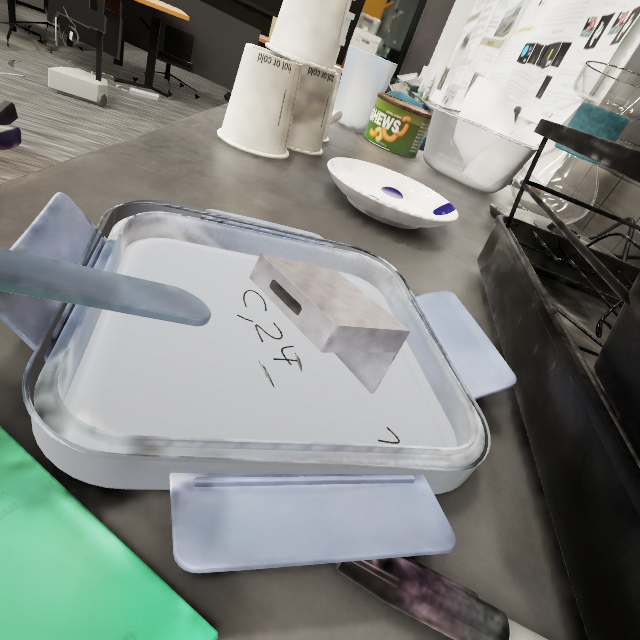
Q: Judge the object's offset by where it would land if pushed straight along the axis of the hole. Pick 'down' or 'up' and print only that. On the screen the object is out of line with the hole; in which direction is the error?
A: down
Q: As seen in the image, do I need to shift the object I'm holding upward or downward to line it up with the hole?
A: upward
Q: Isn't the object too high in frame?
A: No
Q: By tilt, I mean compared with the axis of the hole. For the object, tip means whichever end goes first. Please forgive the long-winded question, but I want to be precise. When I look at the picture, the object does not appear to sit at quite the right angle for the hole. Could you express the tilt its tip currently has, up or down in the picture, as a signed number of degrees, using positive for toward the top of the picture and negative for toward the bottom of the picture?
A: -4°
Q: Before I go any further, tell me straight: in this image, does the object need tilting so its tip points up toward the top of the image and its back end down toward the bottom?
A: Yes
